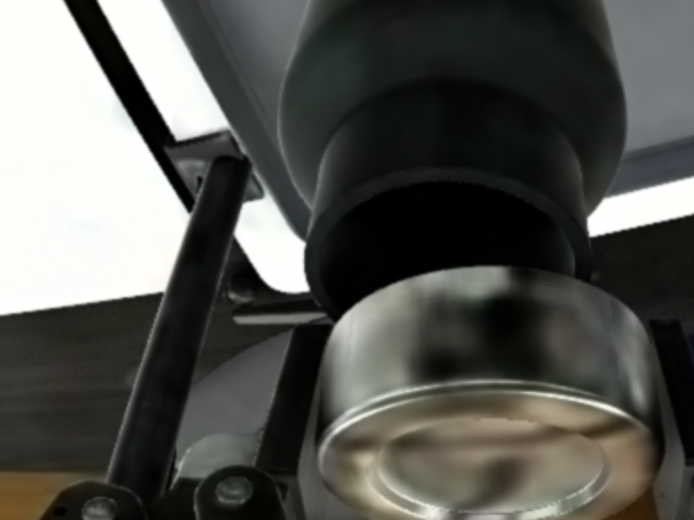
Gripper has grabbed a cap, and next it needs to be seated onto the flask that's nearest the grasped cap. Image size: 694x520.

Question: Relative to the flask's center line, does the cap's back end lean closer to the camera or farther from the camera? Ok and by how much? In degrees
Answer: 3 degrees farther
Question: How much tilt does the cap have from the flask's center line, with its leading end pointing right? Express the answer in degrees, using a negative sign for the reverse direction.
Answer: 0
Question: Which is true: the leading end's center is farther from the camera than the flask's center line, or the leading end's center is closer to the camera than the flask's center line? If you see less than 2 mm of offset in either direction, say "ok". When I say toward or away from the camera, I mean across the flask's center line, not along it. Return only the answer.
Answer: Farther
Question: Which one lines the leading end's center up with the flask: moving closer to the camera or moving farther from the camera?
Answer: Closer
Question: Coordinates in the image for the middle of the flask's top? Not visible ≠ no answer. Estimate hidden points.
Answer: x=447, y=277
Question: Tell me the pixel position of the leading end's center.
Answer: x=488, y=367
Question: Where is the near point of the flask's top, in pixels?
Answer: x=445, y=166
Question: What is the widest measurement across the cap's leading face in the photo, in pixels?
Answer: 325
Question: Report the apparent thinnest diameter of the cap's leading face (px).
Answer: 179
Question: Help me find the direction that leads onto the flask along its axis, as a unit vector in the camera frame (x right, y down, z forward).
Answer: [0.00, -0.58, 0.82]
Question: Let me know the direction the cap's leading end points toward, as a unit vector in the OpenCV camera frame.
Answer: [0.00, -0.62, 0.79]
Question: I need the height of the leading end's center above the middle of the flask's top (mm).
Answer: 7.4
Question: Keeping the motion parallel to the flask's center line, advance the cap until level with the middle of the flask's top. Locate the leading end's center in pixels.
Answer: x=487, y=334
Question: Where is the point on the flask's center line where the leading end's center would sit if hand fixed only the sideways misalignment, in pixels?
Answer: x=446, y=310
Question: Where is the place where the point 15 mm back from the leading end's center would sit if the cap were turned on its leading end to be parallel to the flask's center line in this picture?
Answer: x=489, y=439
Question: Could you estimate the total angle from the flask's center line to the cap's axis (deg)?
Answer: 3
